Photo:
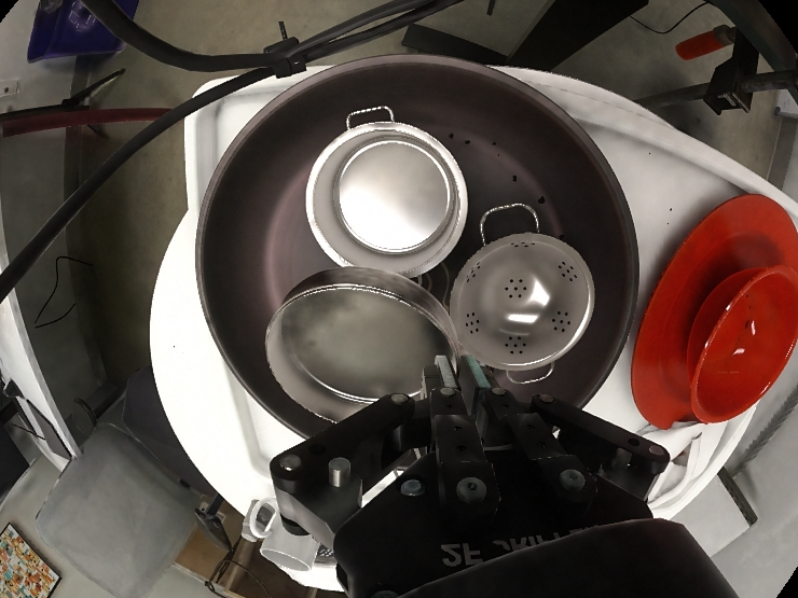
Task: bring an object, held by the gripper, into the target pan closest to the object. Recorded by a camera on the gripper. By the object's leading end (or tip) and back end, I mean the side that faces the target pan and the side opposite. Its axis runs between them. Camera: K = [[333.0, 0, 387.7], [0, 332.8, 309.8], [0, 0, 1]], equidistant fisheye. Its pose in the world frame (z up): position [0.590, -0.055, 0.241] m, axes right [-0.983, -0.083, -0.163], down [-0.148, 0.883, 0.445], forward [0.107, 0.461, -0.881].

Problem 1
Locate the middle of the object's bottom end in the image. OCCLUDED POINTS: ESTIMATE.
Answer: (365, 344)
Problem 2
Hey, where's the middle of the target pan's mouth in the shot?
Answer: (402, 319)
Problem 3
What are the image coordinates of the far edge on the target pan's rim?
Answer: (351, 456)
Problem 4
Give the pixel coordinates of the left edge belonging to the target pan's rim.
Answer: (201, 250)
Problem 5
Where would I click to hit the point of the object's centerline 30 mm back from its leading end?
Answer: (354, 385)
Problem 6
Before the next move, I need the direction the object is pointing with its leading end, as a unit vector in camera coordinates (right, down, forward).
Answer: [0.11, -0.56, 0.82]
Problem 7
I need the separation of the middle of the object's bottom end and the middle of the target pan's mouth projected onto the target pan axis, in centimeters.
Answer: 3.41 cm
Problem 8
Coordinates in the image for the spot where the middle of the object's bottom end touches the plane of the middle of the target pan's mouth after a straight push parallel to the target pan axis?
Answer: (377, 315)
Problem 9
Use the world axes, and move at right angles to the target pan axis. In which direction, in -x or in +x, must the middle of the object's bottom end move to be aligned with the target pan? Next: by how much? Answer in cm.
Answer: -x, 1.61 cm
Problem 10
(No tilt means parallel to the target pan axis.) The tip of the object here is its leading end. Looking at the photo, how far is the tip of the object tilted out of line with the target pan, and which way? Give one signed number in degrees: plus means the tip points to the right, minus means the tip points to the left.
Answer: -5°
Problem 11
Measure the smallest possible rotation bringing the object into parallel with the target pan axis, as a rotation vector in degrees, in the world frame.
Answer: [8, 3, 0]
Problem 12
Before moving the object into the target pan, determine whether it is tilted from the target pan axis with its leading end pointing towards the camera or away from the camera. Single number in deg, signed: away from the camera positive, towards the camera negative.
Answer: -7
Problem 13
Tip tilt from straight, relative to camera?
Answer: 7° toward the camera.
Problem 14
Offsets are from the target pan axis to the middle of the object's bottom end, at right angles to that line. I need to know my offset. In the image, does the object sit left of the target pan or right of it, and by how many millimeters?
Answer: Left of it, 15.8 mm
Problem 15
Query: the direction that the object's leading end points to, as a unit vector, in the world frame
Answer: [0.06, -0.13, -0.99]
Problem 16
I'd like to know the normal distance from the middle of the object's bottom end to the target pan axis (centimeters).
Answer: 1.61 cm
